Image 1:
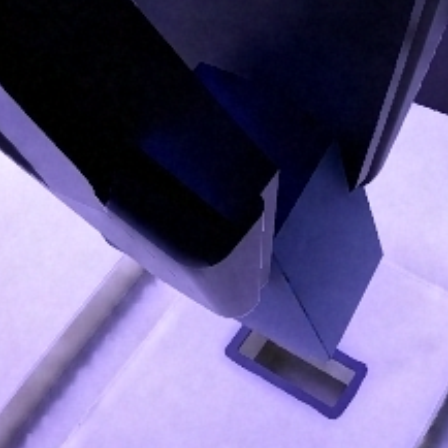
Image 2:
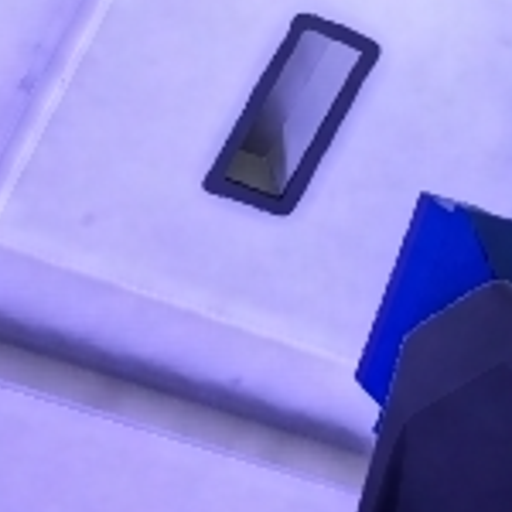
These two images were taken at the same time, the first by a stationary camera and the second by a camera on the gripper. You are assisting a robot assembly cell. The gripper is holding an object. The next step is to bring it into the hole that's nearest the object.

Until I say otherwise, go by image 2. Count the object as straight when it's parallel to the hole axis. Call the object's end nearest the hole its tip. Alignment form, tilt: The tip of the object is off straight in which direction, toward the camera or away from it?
The tip is off straight by 6° away from the camera.
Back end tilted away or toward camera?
toward
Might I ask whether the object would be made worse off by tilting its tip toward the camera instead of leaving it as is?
No
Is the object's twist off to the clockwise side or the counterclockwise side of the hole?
counterclockwise
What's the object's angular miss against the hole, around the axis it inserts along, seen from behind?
5 degrees counterclockwise
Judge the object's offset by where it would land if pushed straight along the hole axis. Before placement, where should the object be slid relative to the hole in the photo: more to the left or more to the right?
It should be slid more to the left.
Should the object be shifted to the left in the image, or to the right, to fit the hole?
It should be shifted to the left.
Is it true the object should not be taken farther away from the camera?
Yes
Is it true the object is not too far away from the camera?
No
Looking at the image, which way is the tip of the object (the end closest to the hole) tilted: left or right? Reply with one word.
left
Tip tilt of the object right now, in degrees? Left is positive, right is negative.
+12°
